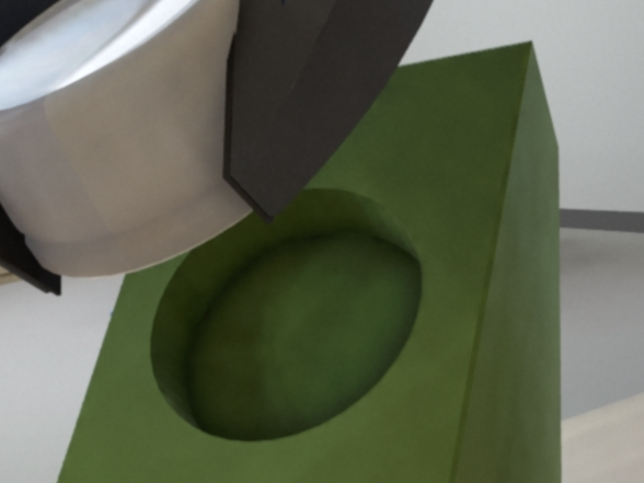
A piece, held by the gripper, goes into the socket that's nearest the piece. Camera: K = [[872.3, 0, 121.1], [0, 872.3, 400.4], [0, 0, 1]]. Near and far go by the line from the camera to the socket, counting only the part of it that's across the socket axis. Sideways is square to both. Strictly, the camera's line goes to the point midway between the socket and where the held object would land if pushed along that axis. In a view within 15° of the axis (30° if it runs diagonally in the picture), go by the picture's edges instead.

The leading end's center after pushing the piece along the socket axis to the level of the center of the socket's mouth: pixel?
[277, 304]
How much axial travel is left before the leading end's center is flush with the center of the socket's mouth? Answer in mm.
33 mm
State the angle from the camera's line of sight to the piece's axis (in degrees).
66.0°
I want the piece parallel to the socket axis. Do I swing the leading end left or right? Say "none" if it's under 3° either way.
Right
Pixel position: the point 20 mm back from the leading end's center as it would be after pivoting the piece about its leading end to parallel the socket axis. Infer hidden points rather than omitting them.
[84, 58]
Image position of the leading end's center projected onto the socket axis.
[169, 176]
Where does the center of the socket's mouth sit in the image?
[274, 308]
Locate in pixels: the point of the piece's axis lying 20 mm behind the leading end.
[94, 27]
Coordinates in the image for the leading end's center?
[173, 171]
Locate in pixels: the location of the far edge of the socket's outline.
[212, 229]
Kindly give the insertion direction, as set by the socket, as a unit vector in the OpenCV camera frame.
[0.53, 0.42, 0.74]
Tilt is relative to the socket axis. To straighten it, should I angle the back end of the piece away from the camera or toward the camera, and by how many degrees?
Toward the camera, 15.1 degrees
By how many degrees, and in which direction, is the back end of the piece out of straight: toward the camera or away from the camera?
15.1°, away from the camera
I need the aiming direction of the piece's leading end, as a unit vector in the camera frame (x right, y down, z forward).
[0.48, 0.67, 0.57]
